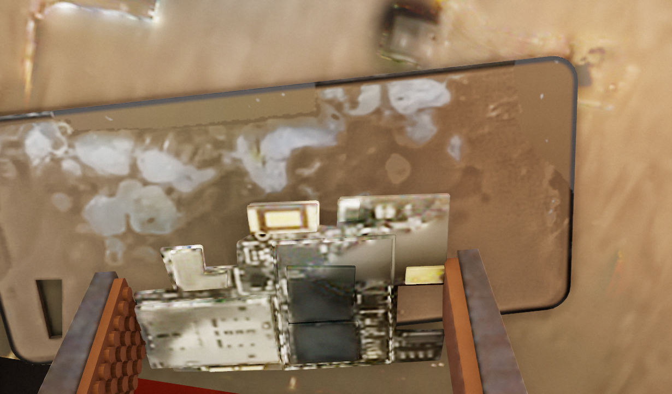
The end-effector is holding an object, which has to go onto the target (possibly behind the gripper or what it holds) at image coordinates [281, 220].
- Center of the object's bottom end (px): (289,289)
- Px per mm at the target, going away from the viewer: 3.5
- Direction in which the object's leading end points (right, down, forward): [-0.01, -0.59, 0.81]
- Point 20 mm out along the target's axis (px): (277,247)
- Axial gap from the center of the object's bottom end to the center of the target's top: 41 mm
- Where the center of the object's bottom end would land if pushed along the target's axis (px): (295,223)
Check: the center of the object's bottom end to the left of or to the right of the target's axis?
Right
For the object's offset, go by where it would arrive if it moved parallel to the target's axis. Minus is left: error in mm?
4 mm
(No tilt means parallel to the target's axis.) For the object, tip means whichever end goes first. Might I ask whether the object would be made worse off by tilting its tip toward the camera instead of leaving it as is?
Yes
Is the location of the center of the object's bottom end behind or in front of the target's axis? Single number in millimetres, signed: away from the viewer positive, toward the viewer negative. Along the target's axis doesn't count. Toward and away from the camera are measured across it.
1
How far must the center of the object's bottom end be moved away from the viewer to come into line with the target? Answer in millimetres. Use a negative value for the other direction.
-1
